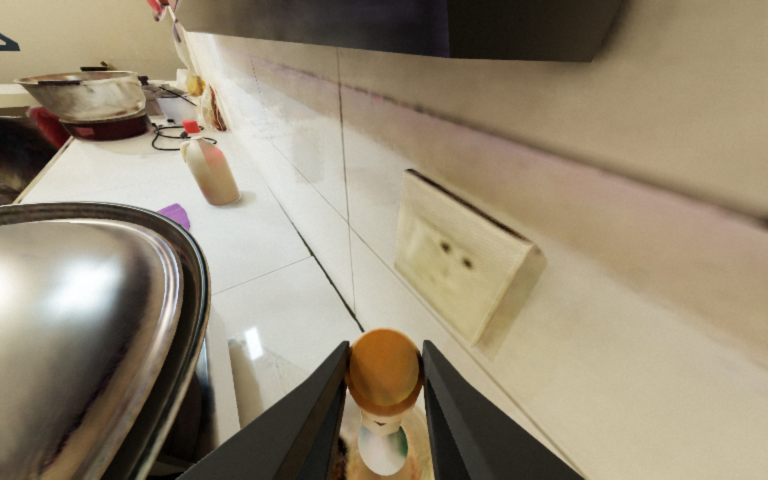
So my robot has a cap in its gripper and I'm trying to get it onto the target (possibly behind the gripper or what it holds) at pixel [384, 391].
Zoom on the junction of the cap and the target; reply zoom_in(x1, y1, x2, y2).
zoom_in(310, 330, 430, 450)
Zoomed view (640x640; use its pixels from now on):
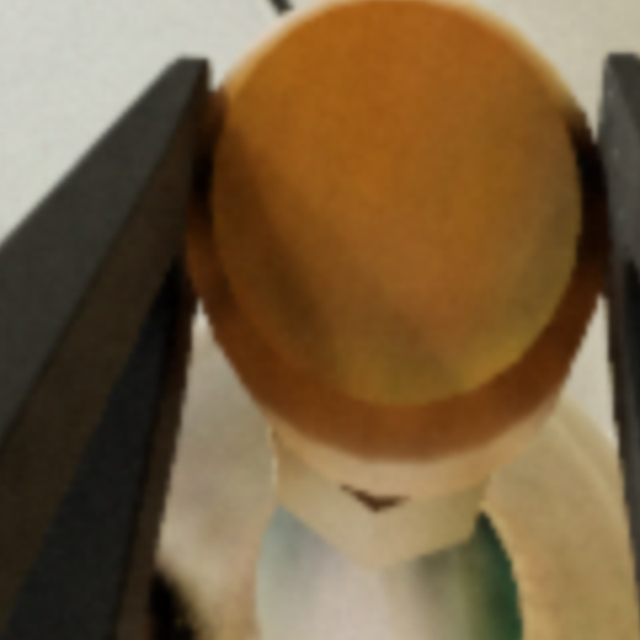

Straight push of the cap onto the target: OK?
Not yet. Tilt the cap's upper end 6° farther from the camera, pivoting on its bottom. Move the cap 1.7 mm closer to the camera. Then slide it straight on.

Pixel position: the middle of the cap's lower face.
[402, 273]

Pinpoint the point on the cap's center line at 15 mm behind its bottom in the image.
[409, 230]

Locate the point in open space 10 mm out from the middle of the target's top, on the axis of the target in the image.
[400, 292]

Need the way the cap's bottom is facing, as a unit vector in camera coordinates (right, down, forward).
[-0.03, 0.69, 0.73]

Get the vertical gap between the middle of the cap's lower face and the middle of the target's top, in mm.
9.8

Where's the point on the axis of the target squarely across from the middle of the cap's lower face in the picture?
[399, 293]

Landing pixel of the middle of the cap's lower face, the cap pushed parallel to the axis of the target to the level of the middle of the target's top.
[398, 309]
